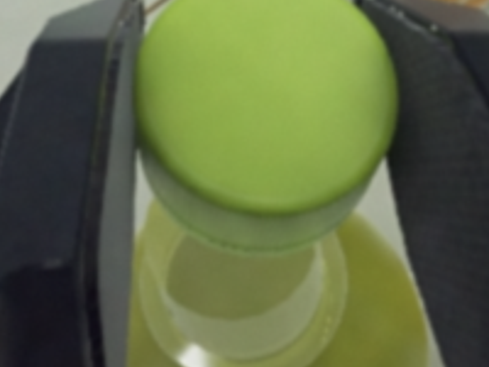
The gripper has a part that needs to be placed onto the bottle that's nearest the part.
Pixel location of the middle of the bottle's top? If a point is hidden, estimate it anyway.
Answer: [230, 227]

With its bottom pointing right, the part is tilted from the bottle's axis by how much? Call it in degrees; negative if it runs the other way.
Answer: -6.6

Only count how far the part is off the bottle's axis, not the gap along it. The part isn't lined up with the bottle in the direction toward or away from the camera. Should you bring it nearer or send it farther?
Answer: Nearer

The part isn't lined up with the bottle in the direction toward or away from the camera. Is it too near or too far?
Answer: Too far

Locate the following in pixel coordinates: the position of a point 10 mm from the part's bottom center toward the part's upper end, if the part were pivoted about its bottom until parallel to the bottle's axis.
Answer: [246, 93]

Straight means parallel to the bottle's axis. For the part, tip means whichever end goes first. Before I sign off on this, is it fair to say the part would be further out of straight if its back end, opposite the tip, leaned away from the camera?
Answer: No

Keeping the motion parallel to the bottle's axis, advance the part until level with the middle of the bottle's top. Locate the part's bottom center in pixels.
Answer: [264, 192]

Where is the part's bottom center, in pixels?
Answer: [254, 136]
